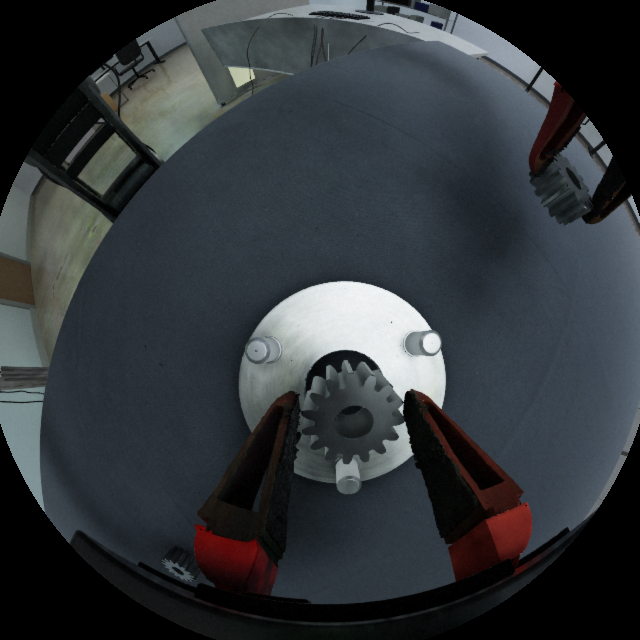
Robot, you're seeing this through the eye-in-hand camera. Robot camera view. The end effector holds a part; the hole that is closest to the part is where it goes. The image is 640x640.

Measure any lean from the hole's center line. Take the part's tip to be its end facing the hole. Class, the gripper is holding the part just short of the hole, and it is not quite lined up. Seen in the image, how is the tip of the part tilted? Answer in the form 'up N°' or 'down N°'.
up 7°
